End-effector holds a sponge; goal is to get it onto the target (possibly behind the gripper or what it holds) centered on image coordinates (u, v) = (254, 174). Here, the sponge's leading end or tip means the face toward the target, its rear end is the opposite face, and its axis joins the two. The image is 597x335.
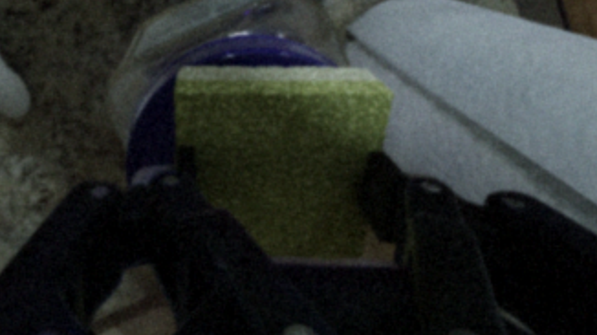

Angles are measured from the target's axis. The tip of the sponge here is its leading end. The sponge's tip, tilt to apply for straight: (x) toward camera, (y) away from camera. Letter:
y
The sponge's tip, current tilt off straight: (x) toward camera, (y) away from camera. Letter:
x
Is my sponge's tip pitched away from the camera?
No.
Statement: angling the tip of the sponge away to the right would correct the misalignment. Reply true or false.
false
